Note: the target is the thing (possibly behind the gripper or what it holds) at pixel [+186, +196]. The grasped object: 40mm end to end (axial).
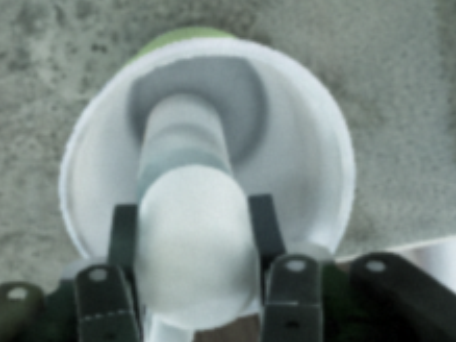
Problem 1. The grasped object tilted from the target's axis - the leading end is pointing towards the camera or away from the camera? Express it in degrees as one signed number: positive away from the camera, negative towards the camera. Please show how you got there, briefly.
If it were straight, the grasped object would be seen about 23° from end-on
It's seen about 26° from end-on
Its tail end leans 26 - 23 = 3° away from the camera, so its leading end points towards the camera
Answer: -3
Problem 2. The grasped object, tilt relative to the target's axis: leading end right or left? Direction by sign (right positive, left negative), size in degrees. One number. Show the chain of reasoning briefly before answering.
Leading end at (193, 214)
30 mm back along its center line: (197, 262)
If it were straight, that would be at (197, 256)
The difference has a component of 0.1 px right
At about 3.56 px/mm, that's 0.1 / 3.56 = 0.0 mm
Its tail end leans asin(0.0 / 30) = 0° that way
Answer: 0
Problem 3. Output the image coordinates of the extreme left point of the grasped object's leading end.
(139, 218)
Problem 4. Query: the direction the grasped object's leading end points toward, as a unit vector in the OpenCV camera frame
[-0.04, -0.45, 0.89]
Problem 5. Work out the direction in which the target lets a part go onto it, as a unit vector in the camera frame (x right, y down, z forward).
[-0.04, -0.39, 0.92]
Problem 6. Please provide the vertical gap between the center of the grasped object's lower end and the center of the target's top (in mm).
17.8 mm
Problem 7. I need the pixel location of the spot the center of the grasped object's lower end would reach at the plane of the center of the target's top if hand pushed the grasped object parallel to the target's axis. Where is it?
(192, 194)
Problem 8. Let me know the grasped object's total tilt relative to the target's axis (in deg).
3 degrees
